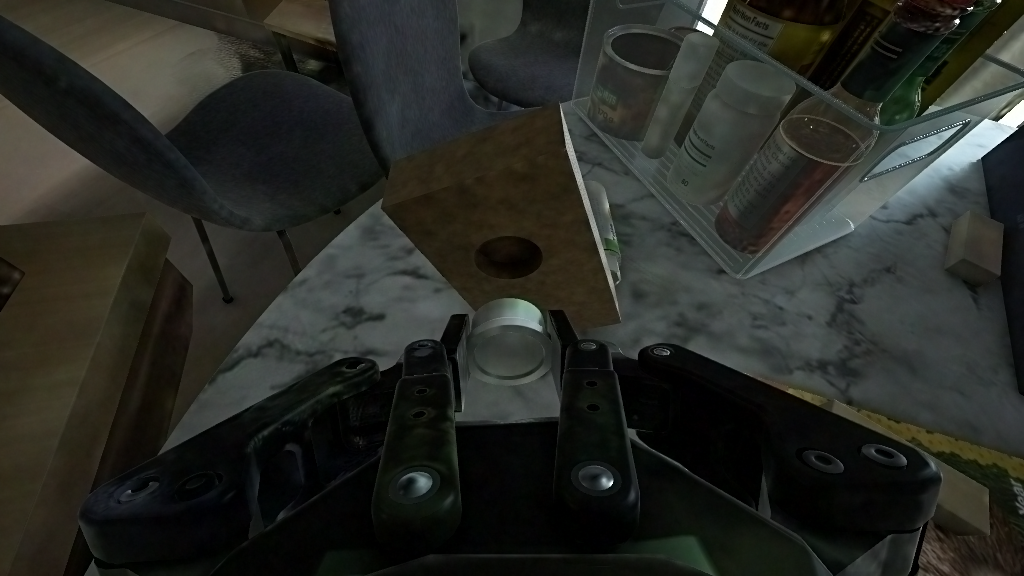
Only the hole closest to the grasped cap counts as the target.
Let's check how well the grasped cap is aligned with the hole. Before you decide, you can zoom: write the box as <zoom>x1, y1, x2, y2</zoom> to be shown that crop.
<zoom>390, 190, 620, 420</zoom>
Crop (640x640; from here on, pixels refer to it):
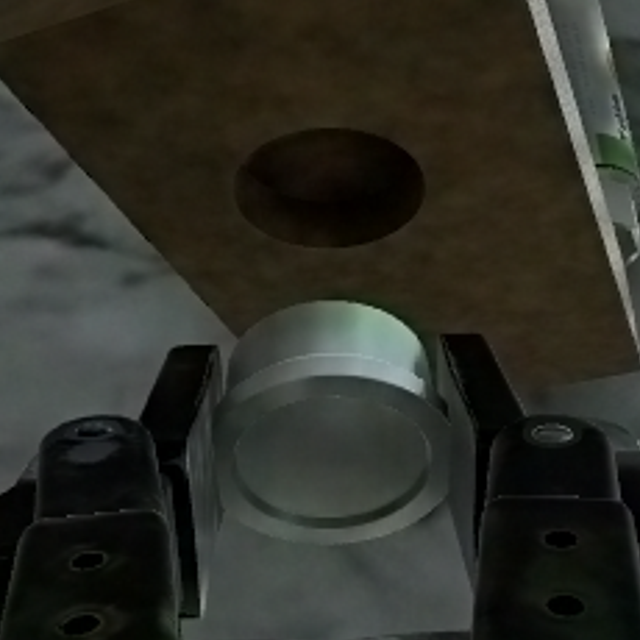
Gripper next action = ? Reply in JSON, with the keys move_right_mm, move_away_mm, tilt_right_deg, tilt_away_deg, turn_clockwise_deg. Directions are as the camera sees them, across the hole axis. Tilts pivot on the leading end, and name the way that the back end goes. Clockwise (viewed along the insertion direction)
{"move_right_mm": 0.5, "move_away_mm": -0.1, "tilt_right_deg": -1, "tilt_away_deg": 16, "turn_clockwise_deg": 0}
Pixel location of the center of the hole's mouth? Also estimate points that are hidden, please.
(329,192)
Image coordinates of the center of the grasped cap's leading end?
(328,375)
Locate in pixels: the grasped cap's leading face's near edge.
(326,299)
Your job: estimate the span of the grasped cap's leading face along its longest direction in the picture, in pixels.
201 px
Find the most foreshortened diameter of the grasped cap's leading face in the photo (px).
142 px
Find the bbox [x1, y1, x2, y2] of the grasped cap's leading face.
[227, 299, 427, 442]
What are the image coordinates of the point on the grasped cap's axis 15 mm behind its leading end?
(331,455)
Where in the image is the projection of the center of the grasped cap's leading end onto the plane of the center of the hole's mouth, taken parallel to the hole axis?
(326,192)
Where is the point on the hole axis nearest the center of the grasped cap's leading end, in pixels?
(331,374)
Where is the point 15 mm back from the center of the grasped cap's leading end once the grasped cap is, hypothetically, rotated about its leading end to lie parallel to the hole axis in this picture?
(329,472)
